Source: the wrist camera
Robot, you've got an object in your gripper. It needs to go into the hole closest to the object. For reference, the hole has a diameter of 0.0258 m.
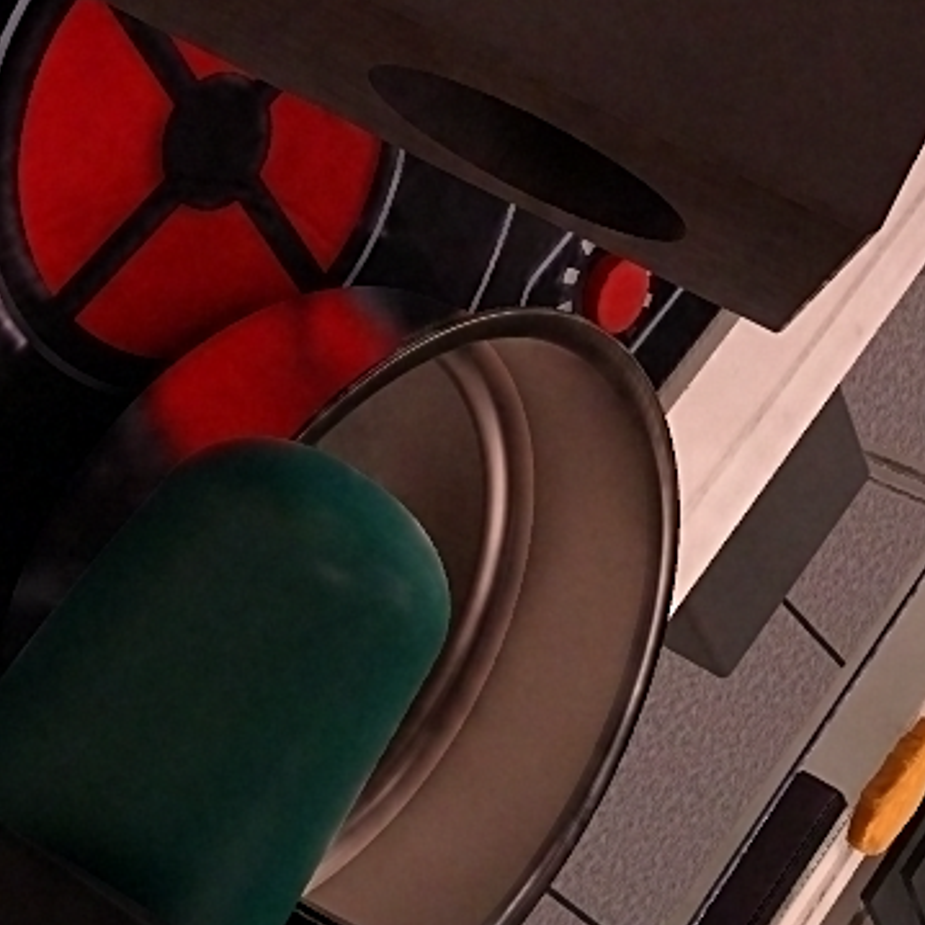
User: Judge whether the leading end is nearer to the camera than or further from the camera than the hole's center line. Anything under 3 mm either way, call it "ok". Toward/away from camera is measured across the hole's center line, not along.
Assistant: ok
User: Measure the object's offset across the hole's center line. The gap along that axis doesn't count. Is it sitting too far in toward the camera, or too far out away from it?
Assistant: Too far in toward the camera
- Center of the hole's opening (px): (523, 155)
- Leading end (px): (356, 469)
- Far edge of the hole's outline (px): (508, 184)
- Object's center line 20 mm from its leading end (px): (207, 716)
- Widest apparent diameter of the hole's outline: 357 px
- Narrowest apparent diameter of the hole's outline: 73 px
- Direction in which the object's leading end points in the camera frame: [0.52, -0.85, 0.08]
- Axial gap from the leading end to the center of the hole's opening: 25.8 mm
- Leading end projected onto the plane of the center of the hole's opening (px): (526, 151)
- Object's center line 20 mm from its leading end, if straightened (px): (220, 724)
